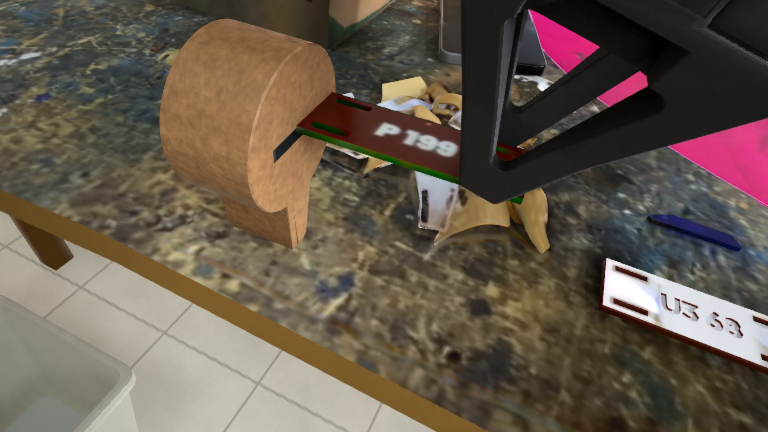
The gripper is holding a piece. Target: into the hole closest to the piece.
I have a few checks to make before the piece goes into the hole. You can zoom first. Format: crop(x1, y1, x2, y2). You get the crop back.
crop(230, 0, 500, 270)
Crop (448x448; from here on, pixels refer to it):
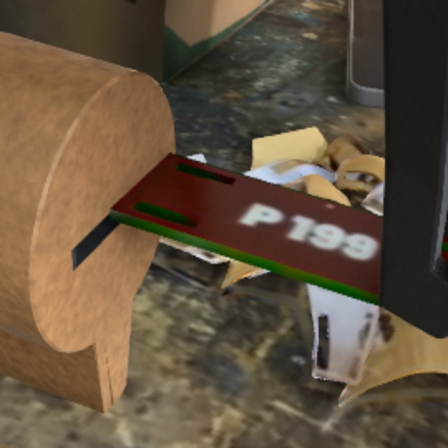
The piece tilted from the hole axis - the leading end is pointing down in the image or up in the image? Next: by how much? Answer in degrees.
0.6° down
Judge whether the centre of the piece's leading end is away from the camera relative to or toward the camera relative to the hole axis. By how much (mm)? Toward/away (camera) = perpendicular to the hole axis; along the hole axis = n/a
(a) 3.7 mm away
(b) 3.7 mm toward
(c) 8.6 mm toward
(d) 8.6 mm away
d
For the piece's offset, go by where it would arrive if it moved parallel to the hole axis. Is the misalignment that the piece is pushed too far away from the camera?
Yes
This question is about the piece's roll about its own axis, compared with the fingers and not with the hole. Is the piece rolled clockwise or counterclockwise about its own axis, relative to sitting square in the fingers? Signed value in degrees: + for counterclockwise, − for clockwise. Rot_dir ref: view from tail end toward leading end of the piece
-2.5
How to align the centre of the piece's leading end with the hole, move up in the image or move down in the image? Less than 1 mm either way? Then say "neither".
down
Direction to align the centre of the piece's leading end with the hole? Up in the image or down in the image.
down
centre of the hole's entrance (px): (113, 219)
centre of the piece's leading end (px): (141, 184)
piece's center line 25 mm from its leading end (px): (244, 216)
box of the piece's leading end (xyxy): [109, 152, 169, 219]
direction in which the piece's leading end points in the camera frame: [-0.93, -0.32, 0.20]
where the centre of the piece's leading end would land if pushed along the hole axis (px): (141, 184)
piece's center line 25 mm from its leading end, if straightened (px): (244, 217)
